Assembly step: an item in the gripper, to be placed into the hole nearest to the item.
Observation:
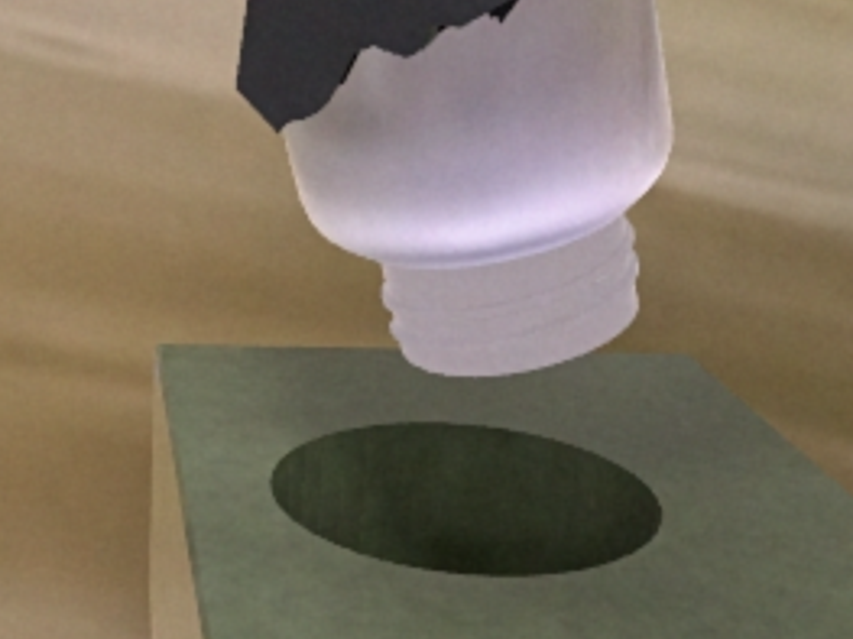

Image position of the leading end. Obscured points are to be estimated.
(519, 322)
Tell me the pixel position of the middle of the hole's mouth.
(467, 490)
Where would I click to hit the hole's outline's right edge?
(662, 510)
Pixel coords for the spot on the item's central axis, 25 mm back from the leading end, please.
(463, 51)
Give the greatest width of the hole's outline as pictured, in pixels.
392 px
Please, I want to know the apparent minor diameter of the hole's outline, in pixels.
149 px
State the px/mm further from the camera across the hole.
4.0
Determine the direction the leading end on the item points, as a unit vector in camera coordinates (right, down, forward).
[0.19, 0.88, 0.45]
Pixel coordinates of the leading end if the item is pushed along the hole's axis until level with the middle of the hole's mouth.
(500, 492)
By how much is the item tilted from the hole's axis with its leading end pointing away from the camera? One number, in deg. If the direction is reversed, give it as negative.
7
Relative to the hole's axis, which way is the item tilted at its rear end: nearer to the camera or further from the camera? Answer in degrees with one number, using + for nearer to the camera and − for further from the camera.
7
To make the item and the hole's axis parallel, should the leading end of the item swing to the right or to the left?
Left
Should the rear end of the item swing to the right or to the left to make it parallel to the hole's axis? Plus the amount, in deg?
Right, 16°
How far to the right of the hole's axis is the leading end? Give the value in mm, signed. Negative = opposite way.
3.1
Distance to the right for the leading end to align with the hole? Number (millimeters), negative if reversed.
-3.1
